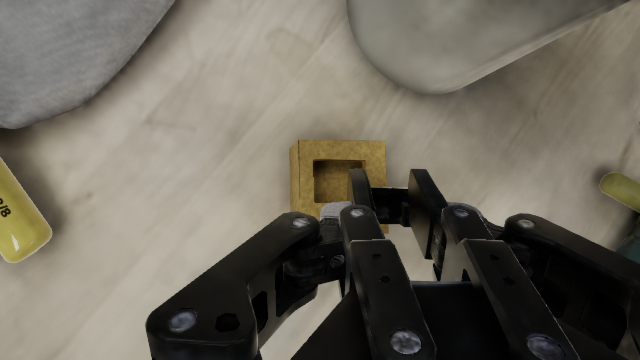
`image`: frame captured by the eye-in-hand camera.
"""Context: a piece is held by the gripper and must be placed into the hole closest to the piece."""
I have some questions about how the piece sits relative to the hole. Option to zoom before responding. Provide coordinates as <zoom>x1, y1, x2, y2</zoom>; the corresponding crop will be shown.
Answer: <zoom>270, 110, 460, 300</zoom>
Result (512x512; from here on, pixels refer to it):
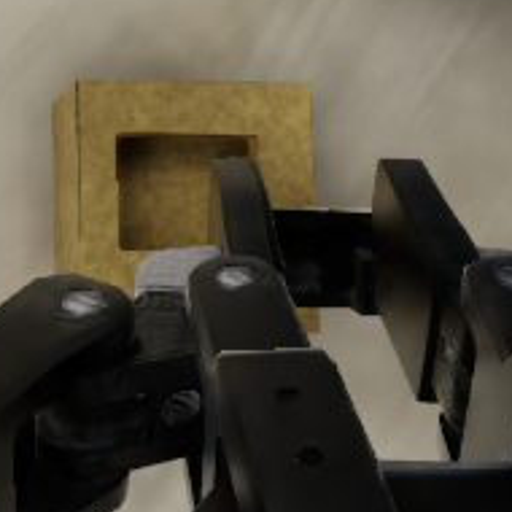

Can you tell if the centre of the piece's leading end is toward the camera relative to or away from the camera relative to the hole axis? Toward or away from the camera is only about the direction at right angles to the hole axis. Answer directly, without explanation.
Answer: away

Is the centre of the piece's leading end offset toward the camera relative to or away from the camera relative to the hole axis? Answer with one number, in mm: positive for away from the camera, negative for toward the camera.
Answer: 14.0

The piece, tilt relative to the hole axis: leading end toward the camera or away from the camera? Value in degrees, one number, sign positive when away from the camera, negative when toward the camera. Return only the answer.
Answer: 13

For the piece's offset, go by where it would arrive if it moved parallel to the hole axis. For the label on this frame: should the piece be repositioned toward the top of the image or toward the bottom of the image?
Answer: Top

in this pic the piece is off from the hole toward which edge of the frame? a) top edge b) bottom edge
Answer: b

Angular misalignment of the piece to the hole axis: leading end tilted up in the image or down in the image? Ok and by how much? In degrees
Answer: 10 degrees up
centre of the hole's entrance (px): (190, 190)
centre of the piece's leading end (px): (303, 256)
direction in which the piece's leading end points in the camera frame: [-0.02, -0.12, 0.99]
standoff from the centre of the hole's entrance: 14.0 mm
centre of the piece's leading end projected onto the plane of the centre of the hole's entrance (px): (274, 257)
